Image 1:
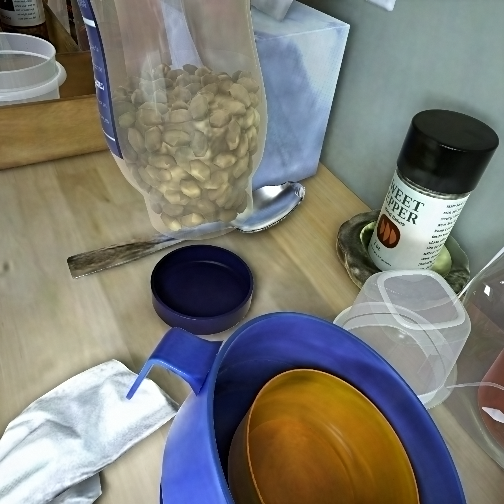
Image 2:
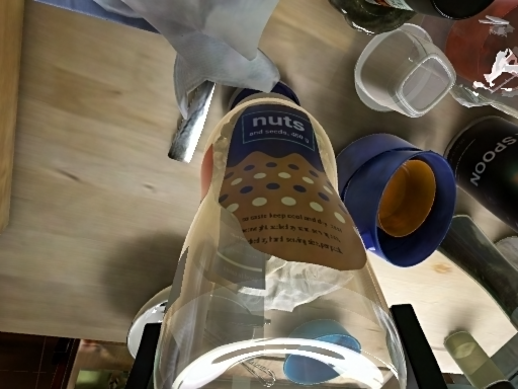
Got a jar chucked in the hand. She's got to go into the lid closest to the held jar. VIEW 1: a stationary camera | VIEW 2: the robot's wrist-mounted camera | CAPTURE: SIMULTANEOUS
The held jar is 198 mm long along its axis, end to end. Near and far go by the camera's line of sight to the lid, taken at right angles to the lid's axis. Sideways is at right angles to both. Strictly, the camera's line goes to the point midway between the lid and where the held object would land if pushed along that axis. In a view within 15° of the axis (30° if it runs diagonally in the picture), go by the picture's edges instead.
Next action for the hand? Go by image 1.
Tilt the jar's back end 9.2° right and 5.8° closer to the camera, pivoting on its leading end. Move the jar 2.6 mm right and 11.7 mm closer to the camera. Then slide it straight in.
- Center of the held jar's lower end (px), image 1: (201, 209)
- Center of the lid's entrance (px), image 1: (203, 279)
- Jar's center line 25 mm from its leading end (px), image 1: (195, 171)
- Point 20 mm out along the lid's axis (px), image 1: (204, 257)
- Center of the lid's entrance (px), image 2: (265, 118)
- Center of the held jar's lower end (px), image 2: (266, 131)
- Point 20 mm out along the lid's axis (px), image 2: (270, 126)
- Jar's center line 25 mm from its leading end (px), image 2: (267, 145)
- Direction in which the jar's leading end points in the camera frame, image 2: [0.00, -0.56, 0.83]
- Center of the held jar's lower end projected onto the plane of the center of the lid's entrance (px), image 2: (255, 110)
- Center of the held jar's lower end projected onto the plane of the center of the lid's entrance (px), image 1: (199, 266)
